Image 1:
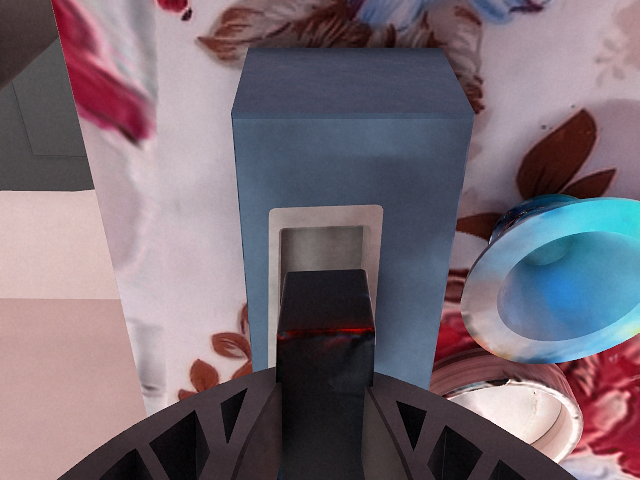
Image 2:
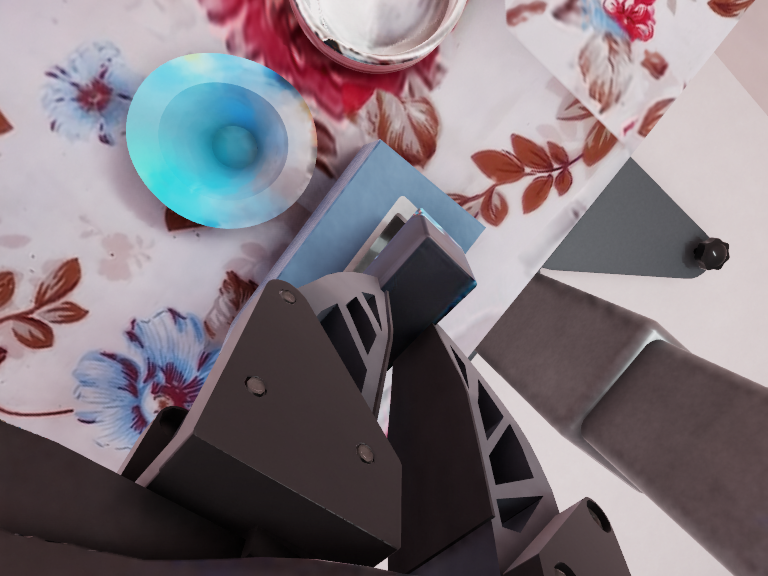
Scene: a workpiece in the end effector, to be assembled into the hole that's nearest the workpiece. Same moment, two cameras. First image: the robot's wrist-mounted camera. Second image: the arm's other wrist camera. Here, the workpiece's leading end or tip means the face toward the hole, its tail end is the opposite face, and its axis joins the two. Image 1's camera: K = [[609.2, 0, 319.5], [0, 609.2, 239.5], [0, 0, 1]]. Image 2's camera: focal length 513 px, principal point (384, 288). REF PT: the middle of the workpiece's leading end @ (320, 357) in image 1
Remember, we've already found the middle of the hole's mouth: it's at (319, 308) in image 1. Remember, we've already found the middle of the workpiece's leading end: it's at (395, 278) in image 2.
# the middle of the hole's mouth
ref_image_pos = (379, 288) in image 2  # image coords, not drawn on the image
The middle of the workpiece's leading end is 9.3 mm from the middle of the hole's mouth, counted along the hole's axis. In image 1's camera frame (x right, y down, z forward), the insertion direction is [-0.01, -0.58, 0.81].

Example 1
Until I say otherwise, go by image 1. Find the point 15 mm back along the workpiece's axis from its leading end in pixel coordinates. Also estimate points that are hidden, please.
(320, 398)
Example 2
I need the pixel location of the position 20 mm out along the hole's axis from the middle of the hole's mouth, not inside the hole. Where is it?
(320, 376)
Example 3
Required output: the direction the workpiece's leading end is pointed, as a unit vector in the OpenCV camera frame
[0.00, -0.35, 0.93]
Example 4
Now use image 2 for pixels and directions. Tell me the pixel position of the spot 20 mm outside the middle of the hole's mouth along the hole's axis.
(390, 303)
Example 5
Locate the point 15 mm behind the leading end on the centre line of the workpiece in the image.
(398, 300)
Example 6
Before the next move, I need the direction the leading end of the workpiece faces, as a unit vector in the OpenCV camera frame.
[-0.02, -0.42, 0.91]
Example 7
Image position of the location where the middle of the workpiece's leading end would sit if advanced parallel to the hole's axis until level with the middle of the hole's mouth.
(390, 272)
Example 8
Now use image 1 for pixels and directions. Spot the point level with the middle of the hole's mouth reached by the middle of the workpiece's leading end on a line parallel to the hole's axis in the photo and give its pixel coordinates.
(320, 328)
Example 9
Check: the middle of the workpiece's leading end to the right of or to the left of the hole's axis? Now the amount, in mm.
0 mm
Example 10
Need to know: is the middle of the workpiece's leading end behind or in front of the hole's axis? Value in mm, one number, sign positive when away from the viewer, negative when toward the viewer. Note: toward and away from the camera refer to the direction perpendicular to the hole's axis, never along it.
6
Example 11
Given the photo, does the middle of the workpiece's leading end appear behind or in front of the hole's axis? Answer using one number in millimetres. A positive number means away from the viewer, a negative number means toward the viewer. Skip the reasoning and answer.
6
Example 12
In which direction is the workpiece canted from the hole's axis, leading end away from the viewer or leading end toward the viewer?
Away
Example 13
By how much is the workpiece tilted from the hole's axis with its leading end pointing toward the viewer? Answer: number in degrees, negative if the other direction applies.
-15
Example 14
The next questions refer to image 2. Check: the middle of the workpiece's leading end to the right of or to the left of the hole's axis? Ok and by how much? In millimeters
4 mm right
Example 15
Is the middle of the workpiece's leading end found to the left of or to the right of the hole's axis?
Right
